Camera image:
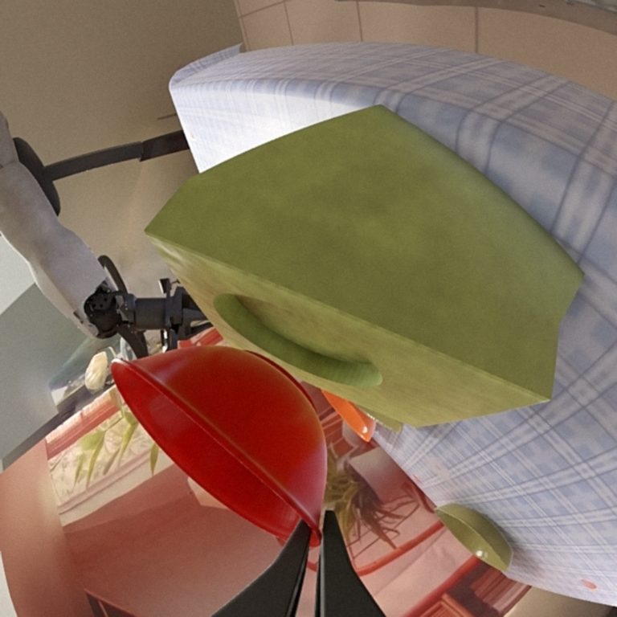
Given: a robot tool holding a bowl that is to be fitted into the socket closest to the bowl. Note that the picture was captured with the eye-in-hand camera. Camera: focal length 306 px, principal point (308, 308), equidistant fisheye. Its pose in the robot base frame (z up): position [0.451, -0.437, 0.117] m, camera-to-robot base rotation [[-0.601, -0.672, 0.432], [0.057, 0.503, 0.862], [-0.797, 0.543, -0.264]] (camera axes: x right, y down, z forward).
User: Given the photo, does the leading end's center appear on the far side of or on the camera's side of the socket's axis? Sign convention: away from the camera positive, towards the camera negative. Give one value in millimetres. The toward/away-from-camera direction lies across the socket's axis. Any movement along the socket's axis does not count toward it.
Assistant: 21.2
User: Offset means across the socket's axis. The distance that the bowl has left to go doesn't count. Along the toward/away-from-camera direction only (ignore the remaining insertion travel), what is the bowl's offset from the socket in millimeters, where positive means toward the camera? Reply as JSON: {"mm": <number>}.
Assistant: {"mm": -21.2}
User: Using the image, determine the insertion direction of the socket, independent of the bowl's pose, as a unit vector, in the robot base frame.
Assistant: [0.47, -0.08, -0.88]
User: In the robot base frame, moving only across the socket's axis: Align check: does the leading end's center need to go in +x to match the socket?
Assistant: no
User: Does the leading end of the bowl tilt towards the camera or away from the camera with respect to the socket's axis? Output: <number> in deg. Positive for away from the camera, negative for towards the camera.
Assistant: 24.5
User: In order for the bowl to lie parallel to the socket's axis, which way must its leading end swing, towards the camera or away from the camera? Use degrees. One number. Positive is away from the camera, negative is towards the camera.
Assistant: -24.5
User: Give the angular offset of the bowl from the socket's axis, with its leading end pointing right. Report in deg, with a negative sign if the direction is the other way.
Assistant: 12.8
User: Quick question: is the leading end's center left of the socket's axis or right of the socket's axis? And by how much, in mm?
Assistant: 0.7 mm left
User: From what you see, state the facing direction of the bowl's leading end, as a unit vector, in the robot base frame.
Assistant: [0.33, 0.38, -0.86]
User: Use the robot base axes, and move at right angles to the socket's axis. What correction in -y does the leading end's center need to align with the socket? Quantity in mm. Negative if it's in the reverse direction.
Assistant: 20.2
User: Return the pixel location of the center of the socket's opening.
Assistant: (293, 347)
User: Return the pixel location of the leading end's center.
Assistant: (268, 395)
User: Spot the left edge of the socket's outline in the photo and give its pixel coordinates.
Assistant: (213, 306)
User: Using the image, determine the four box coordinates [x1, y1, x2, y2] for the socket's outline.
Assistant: [212, 293, 382, 387]
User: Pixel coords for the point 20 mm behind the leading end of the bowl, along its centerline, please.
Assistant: (242, 424)
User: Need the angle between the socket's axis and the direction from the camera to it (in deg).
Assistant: 76.2
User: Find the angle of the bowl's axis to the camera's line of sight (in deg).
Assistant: 62.7
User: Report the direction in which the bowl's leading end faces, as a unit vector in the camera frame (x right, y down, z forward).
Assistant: [0.51, -0.50, 0.70]
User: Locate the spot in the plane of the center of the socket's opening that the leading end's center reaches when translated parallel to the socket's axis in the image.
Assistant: (288, 355)
